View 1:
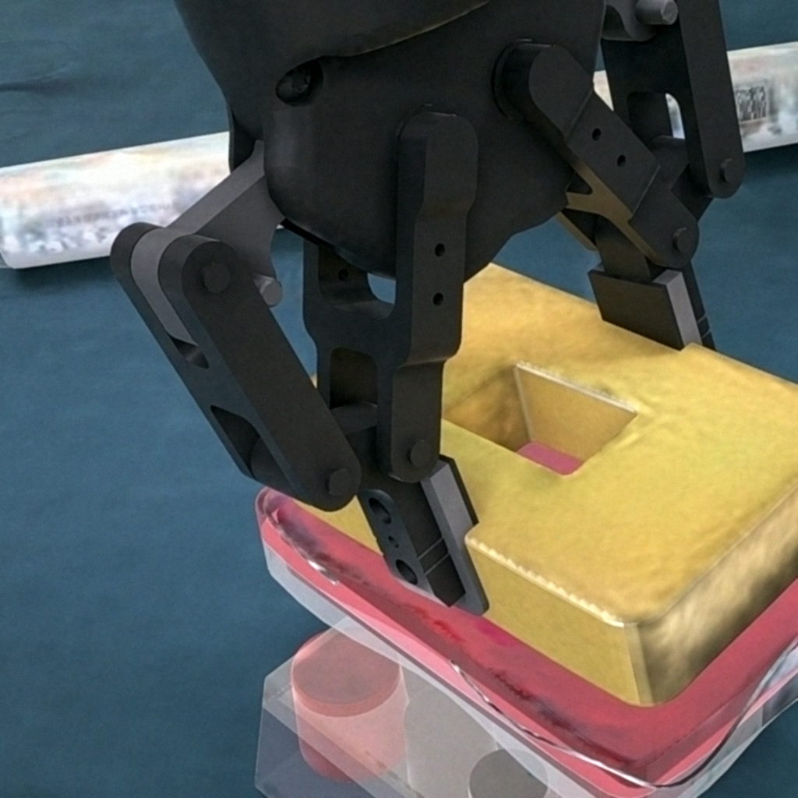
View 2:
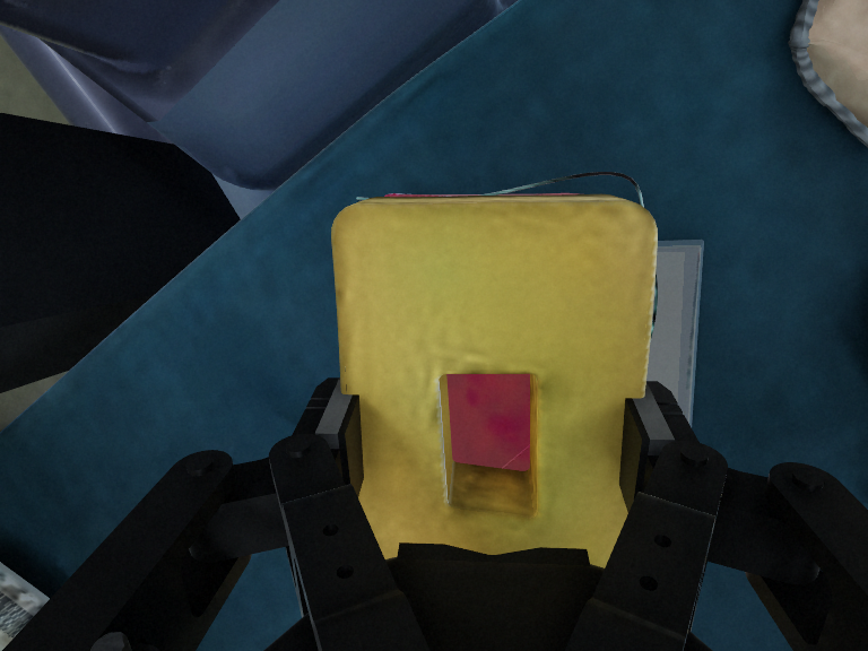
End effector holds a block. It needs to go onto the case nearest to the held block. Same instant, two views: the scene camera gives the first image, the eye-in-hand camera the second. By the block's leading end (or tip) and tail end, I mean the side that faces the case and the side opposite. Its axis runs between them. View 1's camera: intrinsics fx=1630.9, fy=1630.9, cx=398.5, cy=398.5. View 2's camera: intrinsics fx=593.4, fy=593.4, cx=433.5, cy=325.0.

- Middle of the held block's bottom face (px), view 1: (560, 499)
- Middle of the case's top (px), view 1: (544, 524)
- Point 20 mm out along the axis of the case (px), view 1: (539, 457)
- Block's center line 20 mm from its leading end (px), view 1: (544, 430)
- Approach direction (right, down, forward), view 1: [0.10, 0.78, 0.62]
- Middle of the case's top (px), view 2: (492, 408)
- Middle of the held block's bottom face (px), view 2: (488, 402)
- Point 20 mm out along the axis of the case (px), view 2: (486, 432)
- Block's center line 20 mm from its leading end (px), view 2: (489, 434)
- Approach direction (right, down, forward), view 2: [0.18, -0.19, 0.97]
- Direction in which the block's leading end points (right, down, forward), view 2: [0.08, -0.27, 0.96]
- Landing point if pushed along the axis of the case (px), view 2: (491, 391)
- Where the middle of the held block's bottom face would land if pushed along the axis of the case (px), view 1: (562, 534)
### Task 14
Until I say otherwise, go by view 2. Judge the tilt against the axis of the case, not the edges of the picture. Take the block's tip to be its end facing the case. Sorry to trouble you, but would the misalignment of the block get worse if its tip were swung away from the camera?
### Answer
No
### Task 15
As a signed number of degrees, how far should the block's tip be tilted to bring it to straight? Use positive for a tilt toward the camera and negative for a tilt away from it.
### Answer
-4°
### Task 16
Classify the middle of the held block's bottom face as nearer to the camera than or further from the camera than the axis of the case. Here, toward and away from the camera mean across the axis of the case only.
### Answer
Nearer
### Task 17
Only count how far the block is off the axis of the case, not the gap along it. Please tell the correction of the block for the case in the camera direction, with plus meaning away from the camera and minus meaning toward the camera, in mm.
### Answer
+5.2 mm
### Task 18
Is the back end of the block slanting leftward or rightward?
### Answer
It slants rightward.
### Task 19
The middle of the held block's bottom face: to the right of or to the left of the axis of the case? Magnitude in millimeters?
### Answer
Left, 1.6 mm
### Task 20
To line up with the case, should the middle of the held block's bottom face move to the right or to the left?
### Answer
Right
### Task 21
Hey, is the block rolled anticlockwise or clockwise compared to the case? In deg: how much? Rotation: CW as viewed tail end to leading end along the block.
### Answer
0 degrees
